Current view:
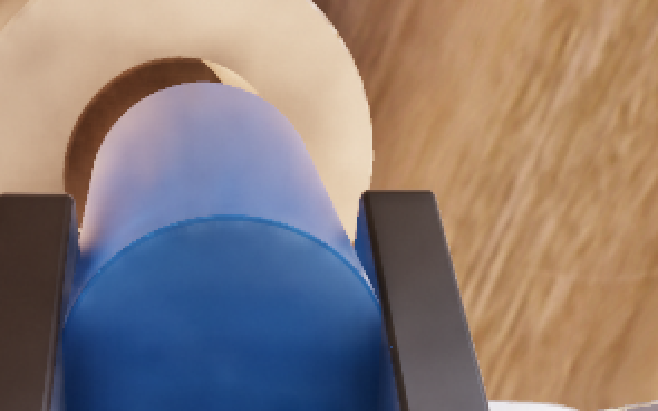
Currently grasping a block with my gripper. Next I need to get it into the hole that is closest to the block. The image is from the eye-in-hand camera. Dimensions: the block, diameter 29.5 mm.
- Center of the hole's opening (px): (177, 172)
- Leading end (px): (203, 193)
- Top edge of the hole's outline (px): (173, 57)
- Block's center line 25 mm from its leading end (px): (211, 254)
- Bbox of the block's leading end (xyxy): [90, 82, 314, 298]
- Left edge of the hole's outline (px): (63, 182)
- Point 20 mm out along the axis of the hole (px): (221, 206)
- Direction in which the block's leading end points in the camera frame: [-0.10, -0.37, 0.92]
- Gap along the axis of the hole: 12.4 mm
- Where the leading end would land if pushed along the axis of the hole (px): (177, 173)
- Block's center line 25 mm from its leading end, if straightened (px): (270, 244)
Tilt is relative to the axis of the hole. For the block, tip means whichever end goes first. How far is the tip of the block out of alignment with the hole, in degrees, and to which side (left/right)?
16 degrees, right
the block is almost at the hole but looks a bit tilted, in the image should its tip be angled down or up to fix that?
its tip should be angled down.
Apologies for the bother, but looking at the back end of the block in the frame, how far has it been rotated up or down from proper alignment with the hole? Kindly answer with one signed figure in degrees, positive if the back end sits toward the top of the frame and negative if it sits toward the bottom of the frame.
-2°
